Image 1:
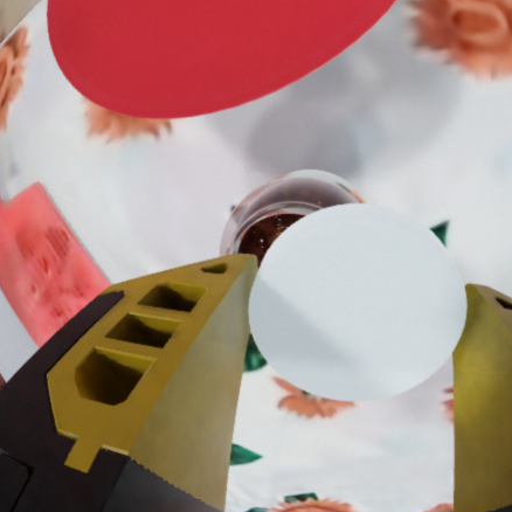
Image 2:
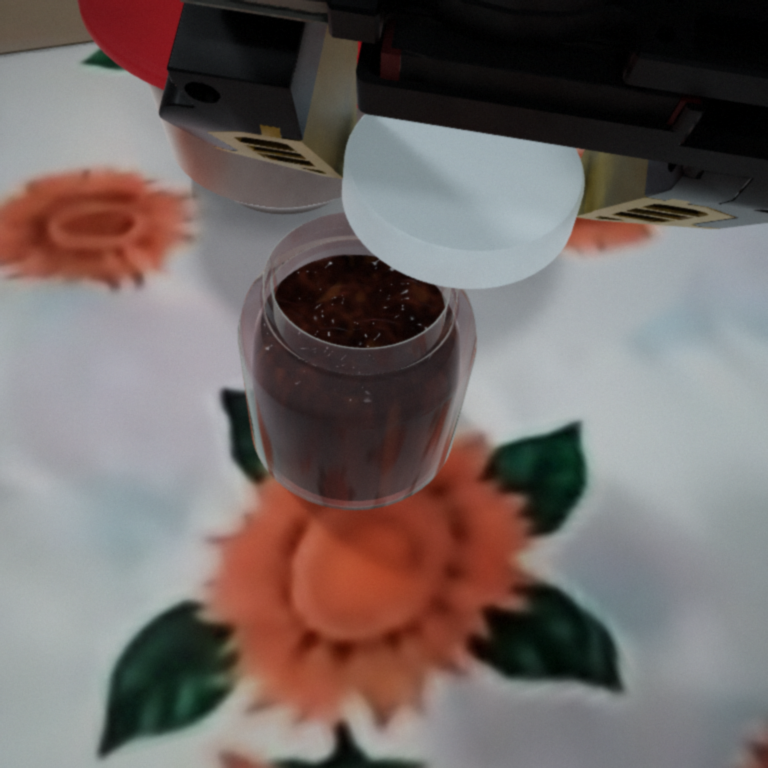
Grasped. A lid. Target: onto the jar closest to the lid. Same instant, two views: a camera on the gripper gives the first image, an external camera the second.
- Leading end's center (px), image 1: [357, 303]
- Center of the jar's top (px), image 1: [290, 280]
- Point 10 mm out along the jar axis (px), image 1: [286, 292]
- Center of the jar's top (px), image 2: [361, 276]
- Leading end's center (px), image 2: [458, 195]
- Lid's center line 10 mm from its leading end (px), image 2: [465, 165]
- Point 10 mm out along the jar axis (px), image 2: [363, 248]
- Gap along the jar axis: 25.3 mm
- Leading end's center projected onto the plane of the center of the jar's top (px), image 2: [446, 269]
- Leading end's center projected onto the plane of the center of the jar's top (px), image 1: [355, 270]
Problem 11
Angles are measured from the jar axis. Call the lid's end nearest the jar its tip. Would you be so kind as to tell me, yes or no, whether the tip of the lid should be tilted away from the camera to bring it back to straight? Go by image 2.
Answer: No
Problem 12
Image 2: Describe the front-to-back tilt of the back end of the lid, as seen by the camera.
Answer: Leaning toward the camera
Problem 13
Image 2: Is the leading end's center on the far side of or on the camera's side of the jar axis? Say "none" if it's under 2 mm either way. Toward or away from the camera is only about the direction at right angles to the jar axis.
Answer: Far side
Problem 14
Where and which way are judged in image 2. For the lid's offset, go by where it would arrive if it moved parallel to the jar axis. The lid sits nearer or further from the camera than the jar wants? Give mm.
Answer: Further, 5.8 mm.
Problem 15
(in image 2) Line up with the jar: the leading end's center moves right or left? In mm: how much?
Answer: Left, 22.0 mm
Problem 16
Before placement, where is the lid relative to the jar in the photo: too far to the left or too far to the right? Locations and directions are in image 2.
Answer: It's too far to the right.
